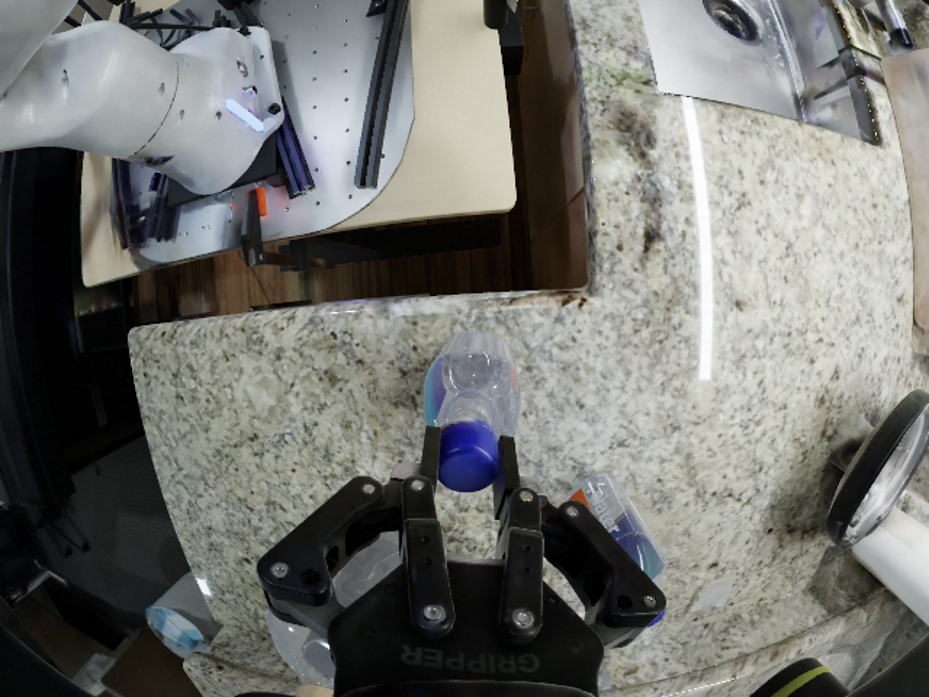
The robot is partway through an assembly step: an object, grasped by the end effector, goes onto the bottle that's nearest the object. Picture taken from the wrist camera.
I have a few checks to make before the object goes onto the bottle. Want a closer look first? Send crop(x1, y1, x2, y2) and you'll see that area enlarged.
crop(400, 350, 550, 500)
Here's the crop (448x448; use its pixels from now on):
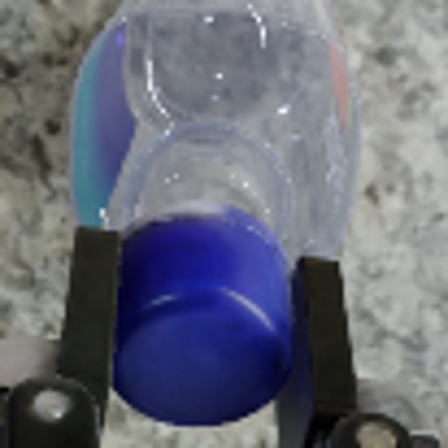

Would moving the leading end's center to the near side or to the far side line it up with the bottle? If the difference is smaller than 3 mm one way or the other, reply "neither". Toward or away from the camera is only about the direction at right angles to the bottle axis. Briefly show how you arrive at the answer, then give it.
Leading end at (197, 275), bottle at (202, 236)
Gap along the axis ≈ 12.7 mm
Pushed straight on, it lands at (200, 248)
Its miss has a component of 11.4 px to the far side
Scale that way ≈ 5.27 px/mm
Offset = 11.4 / 5.27 = 2.2 mm
=> neither

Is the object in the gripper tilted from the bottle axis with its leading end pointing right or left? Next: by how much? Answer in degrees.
5° left

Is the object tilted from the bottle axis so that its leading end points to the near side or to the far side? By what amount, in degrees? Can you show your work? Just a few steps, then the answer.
Leading end at (197, 275)
20 mm back along its center line: (197, 353)
If it were straight, that would be at (190, 324)
The difference has a component of 30.1 px to the far side
At about 5.86 px/mm, that's 30.1 / 5.86 = 5.1 mm
Its tail end leans asin(5.1 / 20) = 15° that way, so its leading end points to the near side
=> 15° to the near side

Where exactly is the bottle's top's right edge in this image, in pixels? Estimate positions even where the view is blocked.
(274, 246)

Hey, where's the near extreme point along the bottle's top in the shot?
(211, 168)

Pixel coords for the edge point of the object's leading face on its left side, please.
(105, 266)

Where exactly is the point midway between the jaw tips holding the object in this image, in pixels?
(197, 289)

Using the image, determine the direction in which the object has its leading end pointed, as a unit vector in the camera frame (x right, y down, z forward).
[0.00, -0.42, 0.91]

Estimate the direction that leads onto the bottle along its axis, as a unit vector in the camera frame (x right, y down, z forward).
[0.06, -0.16, 0.99]

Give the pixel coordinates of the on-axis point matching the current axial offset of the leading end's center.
(198, 263)

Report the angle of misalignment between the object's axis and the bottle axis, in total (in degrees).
16
